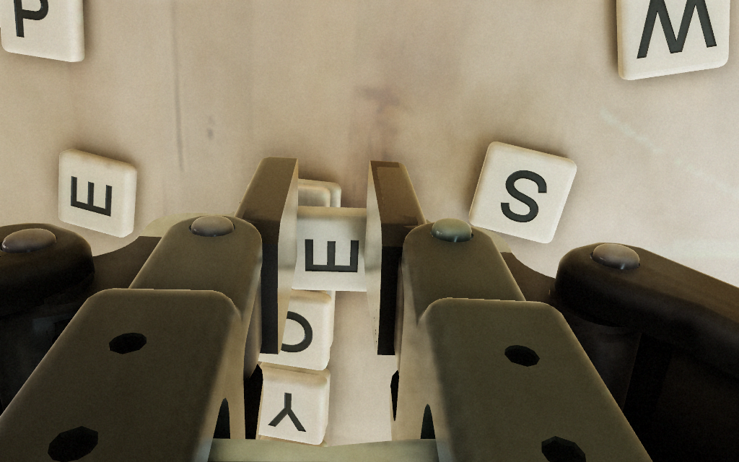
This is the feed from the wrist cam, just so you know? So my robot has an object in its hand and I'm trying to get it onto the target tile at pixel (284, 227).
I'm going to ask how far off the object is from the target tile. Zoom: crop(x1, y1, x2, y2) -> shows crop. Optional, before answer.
crop(170, 70, 490, 390)
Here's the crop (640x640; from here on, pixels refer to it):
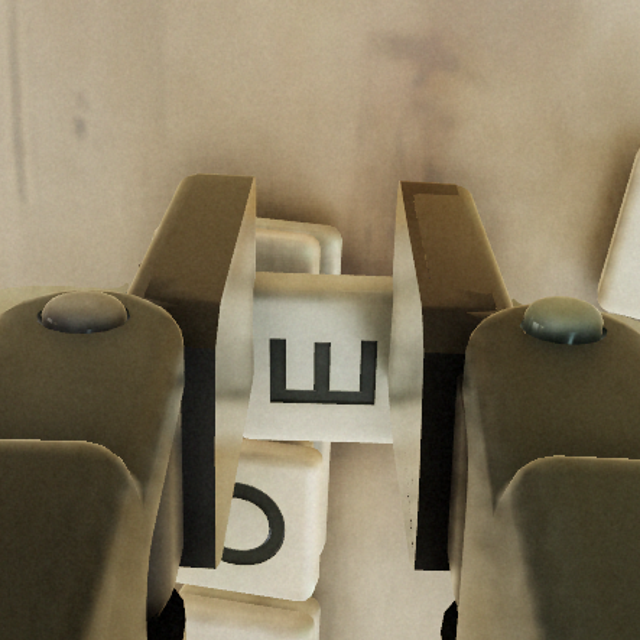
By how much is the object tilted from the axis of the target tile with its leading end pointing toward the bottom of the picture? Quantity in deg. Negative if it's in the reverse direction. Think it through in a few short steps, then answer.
Leading end at (326, 350)
10 mm back along its center line: (322, 403)
If it were straight, that would be at (302, 384)
The difference has a component of 19.0 px toward the bottom of the picture
At about 9.26 px/mm, that's 19.0 / 9.26 = 2.1 mm
Its back end leans asin(2.1 / 10) = 12° that way, so its leading end points toward the top of the picture
So: -12
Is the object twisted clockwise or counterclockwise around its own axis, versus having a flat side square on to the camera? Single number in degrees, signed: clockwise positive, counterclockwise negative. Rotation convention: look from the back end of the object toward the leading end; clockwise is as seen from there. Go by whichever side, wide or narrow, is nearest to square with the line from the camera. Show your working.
Across its leading end, its midline runs from (237, 347) to (413, 353)
Square to the camera, that would run from (237, 345) to (413, 355)
So it's rolled about 2° counterclockwise
So: -2
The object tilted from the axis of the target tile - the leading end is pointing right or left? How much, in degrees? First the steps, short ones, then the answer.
Leading end at (326, 350)
10 mm back along its center line: (322, 403)
If it were straight, that would be at (302, 384)
The difference has a component of 18.7 px right
At about 9.73 px/mm, that's 18.7 / 9.73 = 1.9 mm
Its back end leans asin(1.9 / 10) = 11° that way, so its leading end points left
So: 11 degrees left
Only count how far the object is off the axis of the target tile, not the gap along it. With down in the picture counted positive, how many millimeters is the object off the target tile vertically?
1.4 mm
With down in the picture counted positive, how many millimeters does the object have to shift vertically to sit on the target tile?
-1.4 mm
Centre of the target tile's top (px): (228, 314)
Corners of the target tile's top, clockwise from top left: (148, 225), (312, 243), (306, 402), (150, 381)
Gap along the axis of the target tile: 5.8 mm
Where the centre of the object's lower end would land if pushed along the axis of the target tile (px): (338, 332)
